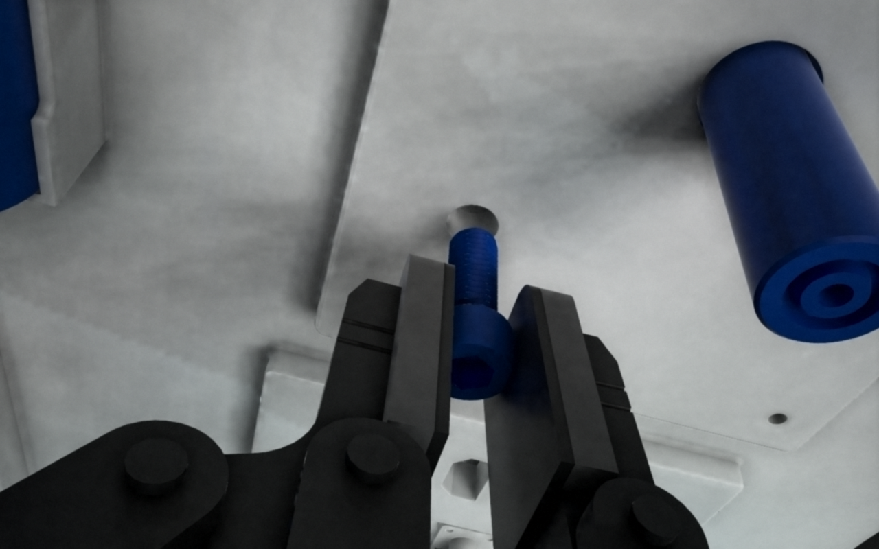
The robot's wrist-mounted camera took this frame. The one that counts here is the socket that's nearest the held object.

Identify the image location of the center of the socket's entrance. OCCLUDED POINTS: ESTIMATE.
(472, 225)
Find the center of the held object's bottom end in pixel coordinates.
(473, 246)
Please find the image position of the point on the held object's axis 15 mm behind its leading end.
(471, 309)
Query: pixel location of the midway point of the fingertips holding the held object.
(470, 351)
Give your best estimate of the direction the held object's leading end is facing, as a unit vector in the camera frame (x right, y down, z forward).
[0.06, -0.68, 0.73]
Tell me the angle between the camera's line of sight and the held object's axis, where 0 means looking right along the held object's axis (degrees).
40
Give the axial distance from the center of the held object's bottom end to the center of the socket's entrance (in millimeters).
5.7
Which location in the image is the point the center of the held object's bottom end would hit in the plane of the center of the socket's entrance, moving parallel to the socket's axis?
(475, 224)
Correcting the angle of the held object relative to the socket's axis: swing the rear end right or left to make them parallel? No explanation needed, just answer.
Left
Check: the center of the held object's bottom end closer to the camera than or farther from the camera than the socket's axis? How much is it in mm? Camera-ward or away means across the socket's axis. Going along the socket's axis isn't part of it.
0.2 mm closer
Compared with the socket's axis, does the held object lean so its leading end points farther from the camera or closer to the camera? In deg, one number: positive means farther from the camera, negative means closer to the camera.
1
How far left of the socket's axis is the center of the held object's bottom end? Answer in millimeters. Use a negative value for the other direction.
-0.6
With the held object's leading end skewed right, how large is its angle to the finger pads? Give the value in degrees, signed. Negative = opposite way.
-1
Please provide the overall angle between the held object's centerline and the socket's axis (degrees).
3
